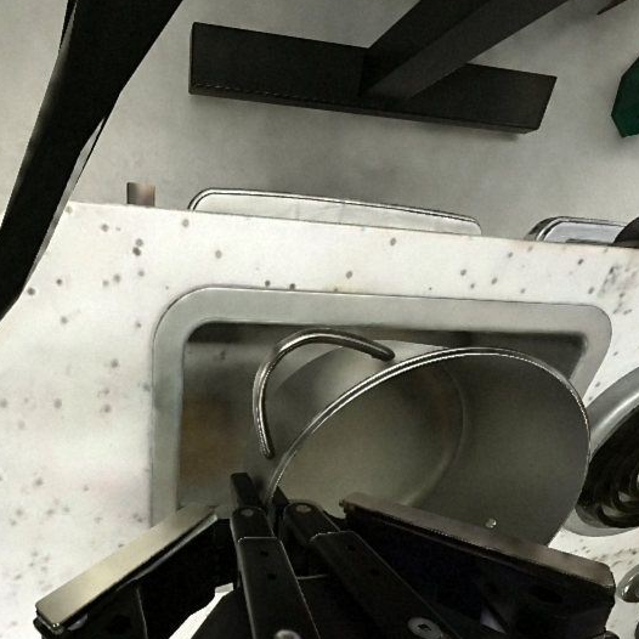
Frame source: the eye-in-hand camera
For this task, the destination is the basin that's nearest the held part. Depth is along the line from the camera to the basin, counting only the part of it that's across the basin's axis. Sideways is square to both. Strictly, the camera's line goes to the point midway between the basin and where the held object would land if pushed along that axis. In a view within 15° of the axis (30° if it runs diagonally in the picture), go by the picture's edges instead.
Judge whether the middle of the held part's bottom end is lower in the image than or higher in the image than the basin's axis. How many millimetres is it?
higher, 0.8 mm
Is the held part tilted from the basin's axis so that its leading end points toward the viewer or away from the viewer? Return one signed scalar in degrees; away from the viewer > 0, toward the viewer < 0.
3
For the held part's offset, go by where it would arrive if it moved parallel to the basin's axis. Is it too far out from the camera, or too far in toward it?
Too far in toward the camera, 28.7 mm.
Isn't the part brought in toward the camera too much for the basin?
Yes
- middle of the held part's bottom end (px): [346, 449]
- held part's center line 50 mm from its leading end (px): [403, 500]
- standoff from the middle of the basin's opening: 8.5 mm
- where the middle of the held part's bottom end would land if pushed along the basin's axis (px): [338, 442]
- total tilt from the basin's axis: 3°
